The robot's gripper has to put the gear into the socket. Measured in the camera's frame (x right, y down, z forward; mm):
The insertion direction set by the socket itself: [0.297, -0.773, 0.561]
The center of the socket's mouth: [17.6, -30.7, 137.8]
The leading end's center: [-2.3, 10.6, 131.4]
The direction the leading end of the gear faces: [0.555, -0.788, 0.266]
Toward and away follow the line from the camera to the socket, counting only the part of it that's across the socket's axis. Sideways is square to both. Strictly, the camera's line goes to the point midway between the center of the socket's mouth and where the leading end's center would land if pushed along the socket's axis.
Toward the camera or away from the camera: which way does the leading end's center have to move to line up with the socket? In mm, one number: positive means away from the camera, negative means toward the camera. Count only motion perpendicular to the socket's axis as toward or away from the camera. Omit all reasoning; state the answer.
-20.1

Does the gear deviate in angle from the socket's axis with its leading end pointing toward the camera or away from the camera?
Toward

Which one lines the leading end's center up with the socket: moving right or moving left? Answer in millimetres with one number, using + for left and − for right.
-4.4

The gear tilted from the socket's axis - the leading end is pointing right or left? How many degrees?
Right, 14 deg
